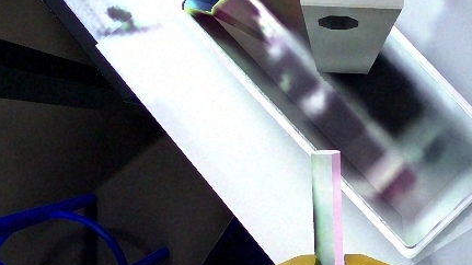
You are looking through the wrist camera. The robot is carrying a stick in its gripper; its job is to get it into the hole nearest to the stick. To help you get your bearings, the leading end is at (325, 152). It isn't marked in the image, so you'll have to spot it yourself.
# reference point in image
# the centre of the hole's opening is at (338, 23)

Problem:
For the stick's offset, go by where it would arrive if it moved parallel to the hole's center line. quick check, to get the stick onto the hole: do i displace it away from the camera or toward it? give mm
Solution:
toward the camera, 2.3 mm

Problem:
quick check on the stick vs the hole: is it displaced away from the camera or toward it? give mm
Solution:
away from the camera, 2.3 mm

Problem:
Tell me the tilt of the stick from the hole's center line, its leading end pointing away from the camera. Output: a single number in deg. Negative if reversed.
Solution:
-6

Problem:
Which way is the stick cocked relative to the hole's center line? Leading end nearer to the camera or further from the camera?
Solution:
Nearer

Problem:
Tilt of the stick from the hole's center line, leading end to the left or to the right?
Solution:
Left

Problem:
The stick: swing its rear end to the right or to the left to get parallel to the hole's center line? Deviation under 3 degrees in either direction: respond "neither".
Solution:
Left

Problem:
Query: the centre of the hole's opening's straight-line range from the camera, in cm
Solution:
9.0 cm

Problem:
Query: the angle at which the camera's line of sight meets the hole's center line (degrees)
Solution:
71 degrees

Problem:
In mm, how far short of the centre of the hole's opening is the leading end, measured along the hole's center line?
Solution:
32.9 mm

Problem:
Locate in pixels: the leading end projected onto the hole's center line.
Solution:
(333, 152)

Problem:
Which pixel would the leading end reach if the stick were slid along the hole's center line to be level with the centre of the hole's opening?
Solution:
(330, 25)
